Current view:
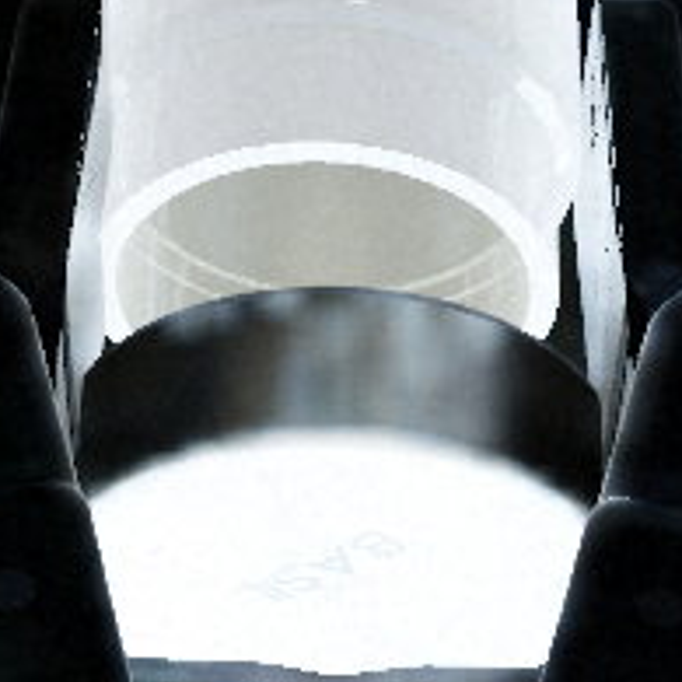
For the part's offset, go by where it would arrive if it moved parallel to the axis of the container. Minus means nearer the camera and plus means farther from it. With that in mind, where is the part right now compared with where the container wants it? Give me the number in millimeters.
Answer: +4.6 mm

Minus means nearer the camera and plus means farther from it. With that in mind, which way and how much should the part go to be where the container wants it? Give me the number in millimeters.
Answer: -4.6 mm

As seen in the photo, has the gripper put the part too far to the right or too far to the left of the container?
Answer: It has put it too far to the right.

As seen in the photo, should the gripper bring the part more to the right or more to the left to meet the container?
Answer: It should bring it more to the left.

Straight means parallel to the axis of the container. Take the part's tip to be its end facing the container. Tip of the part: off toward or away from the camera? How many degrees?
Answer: Toward, 2.4°

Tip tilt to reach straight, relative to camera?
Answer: 2.4° away from the camera.
